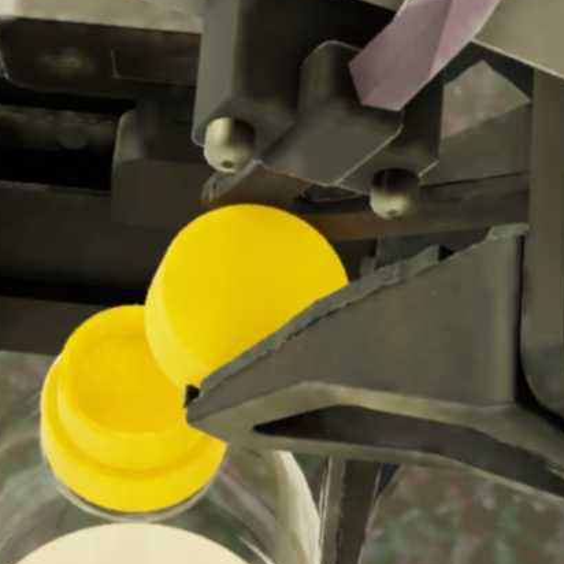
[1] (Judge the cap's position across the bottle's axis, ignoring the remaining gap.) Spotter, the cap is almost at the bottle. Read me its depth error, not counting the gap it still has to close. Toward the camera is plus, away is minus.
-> +2.4 mm
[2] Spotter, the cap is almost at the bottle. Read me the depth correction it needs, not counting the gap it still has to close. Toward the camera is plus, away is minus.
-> -2.4 mm
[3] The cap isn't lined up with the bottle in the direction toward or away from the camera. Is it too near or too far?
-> Too near
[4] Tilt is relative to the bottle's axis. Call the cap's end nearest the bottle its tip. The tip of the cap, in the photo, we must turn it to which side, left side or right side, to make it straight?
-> right
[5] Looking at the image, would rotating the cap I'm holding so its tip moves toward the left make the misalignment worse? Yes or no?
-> Yes
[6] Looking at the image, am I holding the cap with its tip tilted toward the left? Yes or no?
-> Yes
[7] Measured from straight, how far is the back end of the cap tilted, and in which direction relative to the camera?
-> 6°, toward the camera
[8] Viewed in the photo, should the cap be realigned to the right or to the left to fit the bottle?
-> Left
